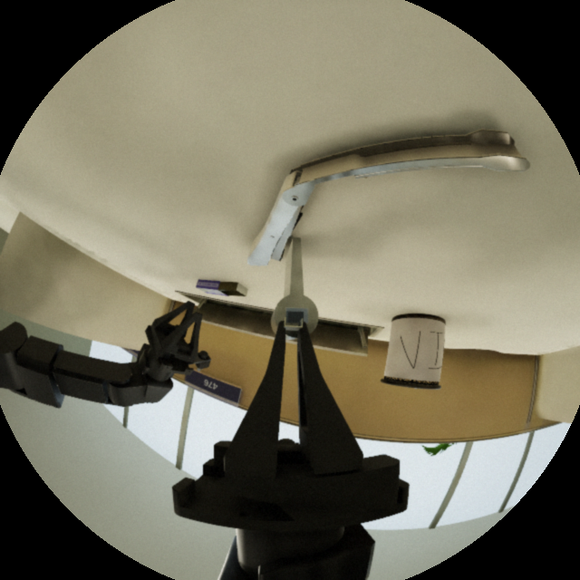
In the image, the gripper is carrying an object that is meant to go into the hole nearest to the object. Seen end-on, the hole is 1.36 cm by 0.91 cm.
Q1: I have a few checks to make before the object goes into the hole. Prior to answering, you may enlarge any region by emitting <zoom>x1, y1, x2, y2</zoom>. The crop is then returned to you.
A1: <zoom>240, 280, 340, 380</zoom>
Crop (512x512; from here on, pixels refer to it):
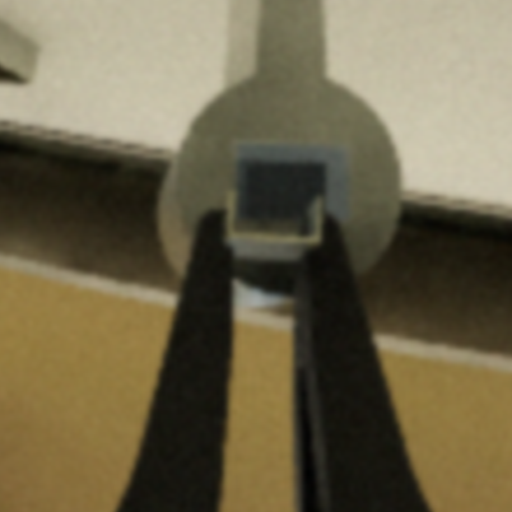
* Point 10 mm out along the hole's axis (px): [308, 169]
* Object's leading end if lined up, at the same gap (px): [293, 181]

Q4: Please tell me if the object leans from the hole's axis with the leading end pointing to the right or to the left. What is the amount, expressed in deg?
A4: 6° right

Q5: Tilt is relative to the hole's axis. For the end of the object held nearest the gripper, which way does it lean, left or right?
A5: left
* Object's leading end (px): [263, 239]
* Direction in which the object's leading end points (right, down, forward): [-0.04, 0.25, 0.97]

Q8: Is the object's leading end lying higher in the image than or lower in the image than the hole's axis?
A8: Lower

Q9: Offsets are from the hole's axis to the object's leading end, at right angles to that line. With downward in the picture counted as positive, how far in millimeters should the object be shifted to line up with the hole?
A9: -7.1 mm

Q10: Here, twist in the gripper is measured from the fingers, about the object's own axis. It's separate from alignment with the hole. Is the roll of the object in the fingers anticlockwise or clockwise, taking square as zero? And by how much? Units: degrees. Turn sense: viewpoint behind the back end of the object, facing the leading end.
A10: 2° clockwise
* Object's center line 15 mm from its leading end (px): [269, 227]
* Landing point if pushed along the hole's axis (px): [262, 240]
